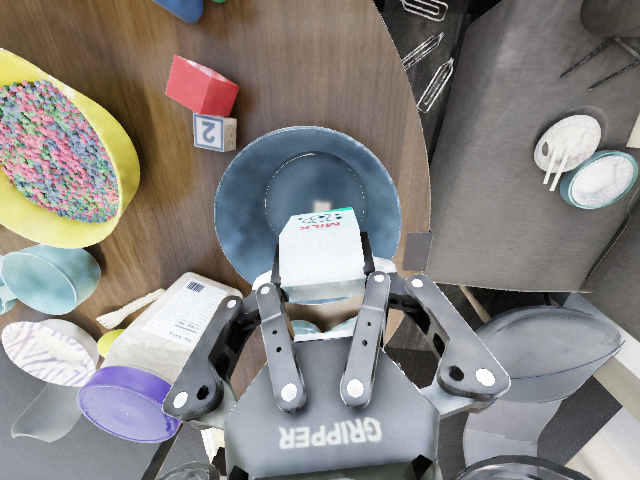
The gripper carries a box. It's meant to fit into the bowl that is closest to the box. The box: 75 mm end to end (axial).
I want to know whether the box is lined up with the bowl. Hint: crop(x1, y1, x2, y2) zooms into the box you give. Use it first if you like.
crop(180, 40, 550, 410)
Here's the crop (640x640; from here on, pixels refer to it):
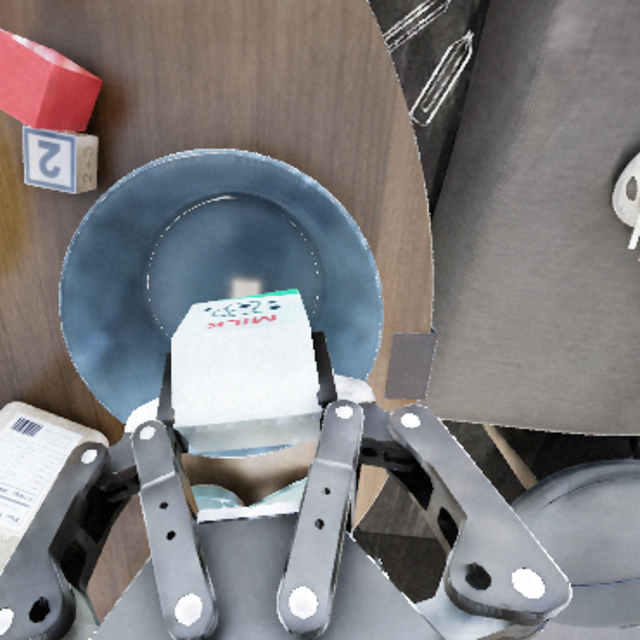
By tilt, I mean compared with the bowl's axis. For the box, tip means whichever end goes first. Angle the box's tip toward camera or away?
toward
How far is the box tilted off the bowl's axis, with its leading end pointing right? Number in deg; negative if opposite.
0
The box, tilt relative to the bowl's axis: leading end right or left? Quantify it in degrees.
0 degrees
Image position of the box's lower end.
(252, 344)
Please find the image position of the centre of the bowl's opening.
(217, 328)
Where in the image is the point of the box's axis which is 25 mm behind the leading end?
(250, 363)
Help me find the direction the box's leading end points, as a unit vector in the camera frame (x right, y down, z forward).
[0.06, -0.35, 0.94]
